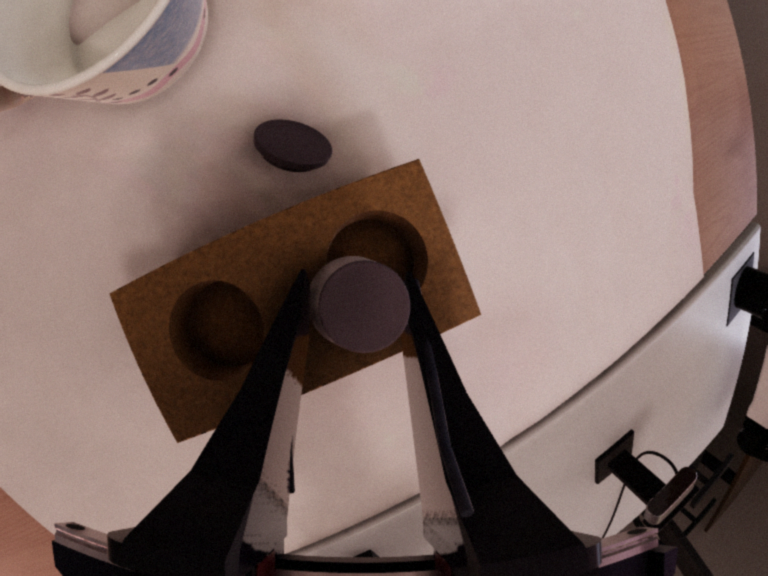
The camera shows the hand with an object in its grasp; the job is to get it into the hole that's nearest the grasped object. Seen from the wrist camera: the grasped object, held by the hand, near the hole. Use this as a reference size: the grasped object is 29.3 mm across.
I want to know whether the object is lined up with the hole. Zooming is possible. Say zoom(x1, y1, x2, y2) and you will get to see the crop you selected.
zoom(260, 130, 560, 430)
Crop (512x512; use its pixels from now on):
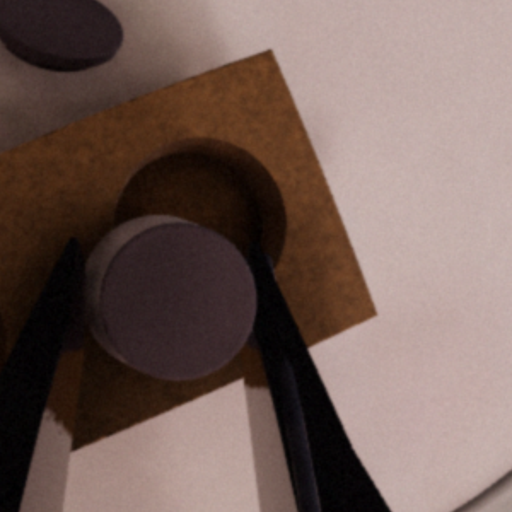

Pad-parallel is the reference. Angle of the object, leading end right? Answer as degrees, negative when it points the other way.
-6

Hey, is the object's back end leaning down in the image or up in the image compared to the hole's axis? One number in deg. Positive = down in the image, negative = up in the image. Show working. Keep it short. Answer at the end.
Leading end at (158, 293)
30 mm back along its center line: (175, 300)
If it were straight, that would be at (174, 308)
The difference has a component of 7.5 px up in the image
At about 7.02 px/mm, that's 7.5 / 7.02 = 1.1 mm
Its back end leans asin(1.1 / 30) = 2° that way, so its leading end points down in the image
Final answer: -2

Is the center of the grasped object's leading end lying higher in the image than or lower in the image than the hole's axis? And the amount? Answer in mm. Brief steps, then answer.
Leading end at (158, 293), hole at (201, 224)
Gap along the axis ≈ 0.6 mm
Pushed straight in, it lands at (158, 292)
Its miss has a component of 68.7 px down in the image
Scale that way ≈ 5.3 px/mm
Offset = 68.7 / 5.3 = 13.0 mm
Final answer: 13.0 mm lower

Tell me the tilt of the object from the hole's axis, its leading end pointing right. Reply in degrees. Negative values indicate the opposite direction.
0

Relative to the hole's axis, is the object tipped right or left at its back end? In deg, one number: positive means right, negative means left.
0
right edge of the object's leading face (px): (235, 292)
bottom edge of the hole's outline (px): (201, 311)
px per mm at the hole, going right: 5.2
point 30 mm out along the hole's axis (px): (231, 217)
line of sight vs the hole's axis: 8°
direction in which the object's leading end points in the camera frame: [-0.16, 0.00, 0.99]
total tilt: 2°
